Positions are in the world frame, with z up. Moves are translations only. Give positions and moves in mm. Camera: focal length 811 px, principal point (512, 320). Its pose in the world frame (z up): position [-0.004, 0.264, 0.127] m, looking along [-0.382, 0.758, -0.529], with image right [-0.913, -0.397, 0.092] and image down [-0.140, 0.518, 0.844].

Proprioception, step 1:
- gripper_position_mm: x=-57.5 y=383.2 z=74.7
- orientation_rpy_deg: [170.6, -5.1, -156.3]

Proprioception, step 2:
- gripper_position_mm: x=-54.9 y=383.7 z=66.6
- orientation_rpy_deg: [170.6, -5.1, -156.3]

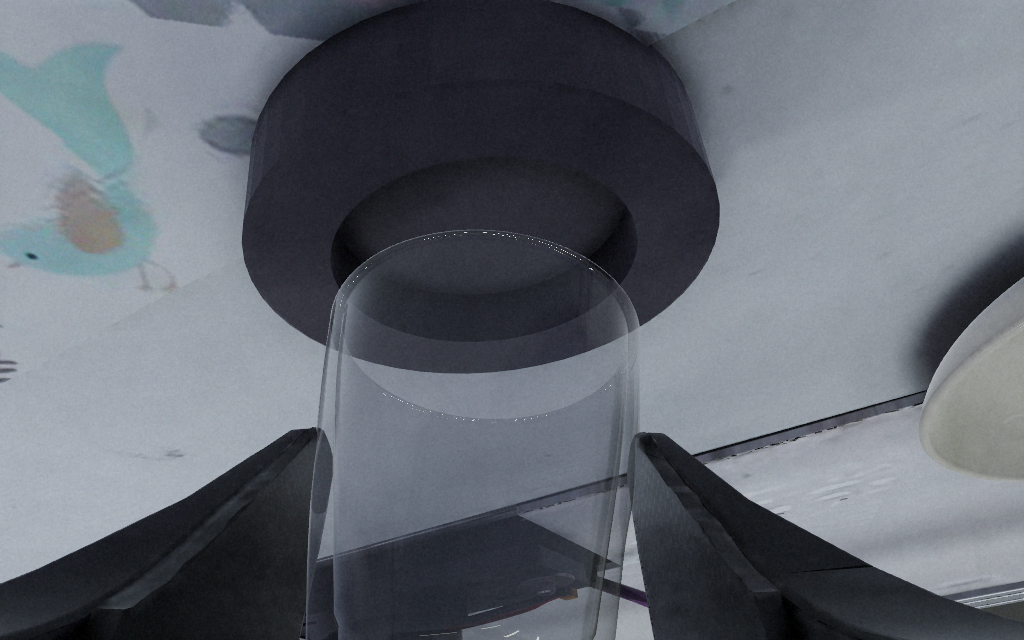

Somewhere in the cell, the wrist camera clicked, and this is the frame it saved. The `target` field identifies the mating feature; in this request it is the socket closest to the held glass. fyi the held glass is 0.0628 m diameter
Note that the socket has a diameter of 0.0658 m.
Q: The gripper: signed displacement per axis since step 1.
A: x=2.6 y=0.5 z=-8.1
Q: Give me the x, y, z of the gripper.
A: x=-54.9 y=383.7 z=66.6
